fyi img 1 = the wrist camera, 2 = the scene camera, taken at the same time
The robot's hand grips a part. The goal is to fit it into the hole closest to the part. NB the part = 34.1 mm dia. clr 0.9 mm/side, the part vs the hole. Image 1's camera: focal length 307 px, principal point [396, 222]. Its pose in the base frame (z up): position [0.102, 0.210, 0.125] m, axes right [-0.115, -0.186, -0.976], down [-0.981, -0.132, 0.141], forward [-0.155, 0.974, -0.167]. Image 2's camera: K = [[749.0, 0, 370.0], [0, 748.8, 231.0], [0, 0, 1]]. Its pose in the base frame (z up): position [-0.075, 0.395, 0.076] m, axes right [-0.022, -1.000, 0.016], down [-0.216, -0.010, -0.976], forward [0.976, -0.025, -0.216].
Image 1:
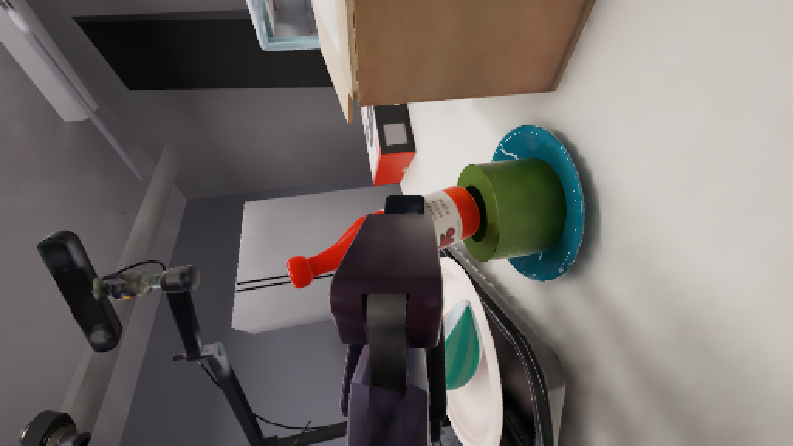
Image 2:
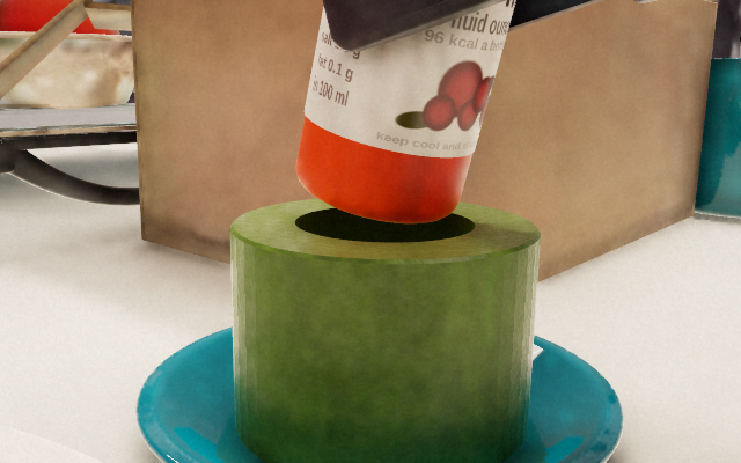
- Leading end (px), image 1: [464, 209]
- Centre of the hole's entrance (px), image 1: [473, 213]
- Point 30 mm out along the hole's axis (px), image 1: [427, 220]
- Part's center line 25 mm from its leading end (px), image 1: [430, 222]
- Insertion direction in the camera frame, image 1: [0.98, -0.14, 0.17]
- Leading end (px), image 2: [374, 196]
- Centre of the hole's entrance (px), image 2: [384, 222]
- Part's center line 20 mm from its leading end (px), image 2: [396, 100]
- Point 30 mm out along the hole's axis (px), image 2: [387, 69]
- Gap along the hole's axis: 4.7 mm
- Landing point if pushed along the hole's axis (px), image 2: [373, 219]
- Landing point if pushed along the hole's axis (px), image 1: [471, 208]

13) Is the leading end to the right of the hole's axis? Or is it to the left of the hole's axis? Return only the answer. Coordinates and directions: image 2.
Left

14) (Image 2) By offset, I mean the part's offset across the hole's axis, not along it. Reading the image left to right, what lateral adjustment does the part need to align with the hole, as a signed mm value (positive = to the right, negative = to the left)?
+2.3 mm

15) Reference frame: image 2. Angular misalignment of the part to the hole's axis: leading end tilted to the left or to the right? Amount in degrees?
12° left

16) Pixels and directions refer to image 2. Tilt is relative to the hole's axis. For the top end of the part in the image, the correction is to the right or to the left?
left

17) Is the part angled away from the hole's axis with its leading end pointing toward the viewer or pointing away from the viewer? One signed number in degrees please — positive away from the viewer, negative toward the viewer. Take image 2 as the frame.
9

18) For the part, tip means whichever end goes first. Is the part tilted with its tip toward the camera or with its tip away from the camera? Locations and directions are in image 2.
It's tilted 9° with its tip away from the camera.
